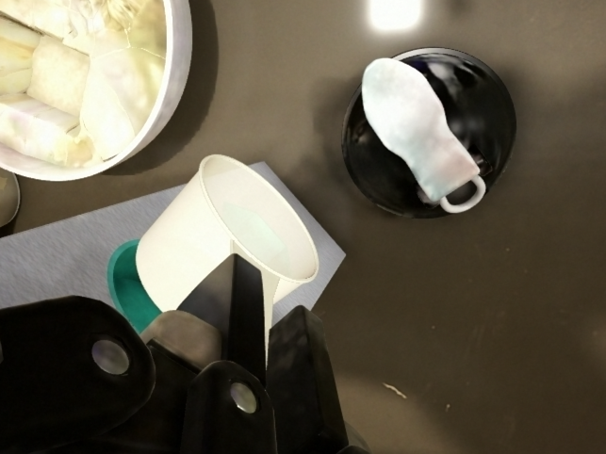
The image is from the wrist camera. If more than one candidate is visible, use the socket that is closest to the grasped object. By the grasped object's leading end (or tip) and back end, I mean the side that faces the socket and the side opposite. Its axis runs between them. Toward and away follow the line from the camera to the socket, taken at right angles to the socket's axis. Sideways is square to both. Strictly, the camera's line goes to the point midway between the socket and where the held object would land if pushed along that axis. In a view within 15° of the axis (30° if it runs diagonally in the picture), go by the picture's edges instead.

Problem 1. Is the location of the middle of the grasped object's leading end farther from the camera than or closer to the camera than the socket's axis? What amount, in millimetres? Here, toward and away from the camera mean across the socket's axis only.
1.9 mm farther

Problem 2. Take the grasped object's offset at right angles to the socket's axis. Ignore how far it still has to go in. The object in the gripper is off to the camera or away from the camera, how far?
Away from the camera, 1.9 mm.

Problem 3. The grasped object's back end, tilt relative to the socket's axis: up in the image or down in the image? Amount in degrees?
1 deg down

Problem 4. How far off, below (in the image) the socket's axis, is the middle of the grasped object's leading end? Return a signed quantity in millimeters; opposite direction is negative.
-0.4

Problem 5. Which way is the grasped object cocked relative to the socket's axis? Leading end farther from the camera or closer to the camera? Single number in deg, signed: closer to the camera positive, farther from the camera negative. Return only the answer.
1

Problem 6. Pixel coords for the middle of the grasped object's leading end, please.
(190, 283)

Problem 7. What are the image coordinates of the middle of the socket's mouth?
(176, 298)

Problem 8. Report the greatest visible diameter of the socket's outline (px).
140

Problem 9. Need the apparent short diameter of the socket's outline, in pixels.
88

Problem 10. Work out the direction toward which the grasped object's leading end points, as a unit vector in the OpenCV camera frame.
[-0.71, 0.60, 0.37]

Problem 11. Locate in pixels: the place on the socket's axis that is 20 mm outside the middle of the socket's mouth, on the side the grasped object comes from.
(213, 263)

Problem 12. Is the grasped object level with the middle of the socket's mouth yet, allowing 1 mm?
No

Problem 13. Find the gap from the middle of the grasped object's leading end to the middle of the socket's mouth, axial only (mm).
6.8

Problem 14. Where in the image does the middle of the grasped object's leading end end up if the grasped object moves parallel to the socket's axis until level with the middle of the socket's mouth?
(178, 294)

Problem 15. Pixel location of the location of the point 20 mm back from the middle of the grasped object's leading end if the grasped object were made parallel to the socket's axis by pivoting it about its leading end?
(228, 247)
